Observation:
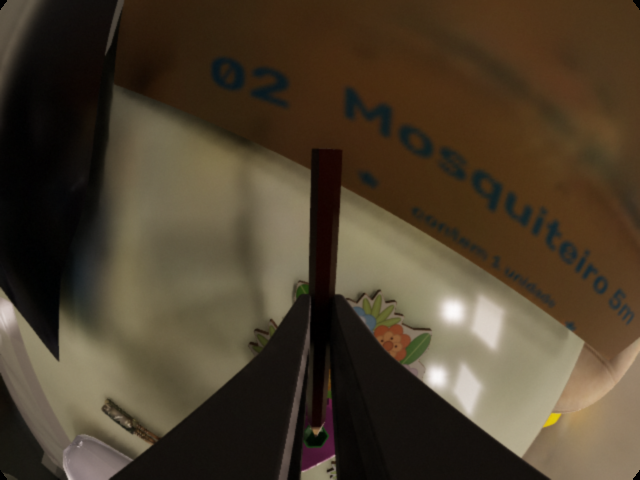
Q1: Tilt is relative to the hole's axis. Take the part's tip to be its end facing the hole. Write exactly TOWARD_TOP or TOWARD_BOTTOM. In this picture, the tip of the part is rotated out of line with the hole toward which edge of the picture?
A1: TOWARD_BOTTOM
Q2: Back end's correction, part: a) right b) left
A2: b
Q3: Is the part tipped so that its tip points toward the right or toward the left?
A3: Its tip points toward the left.
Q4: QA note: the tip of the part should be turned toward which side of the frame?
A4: Right
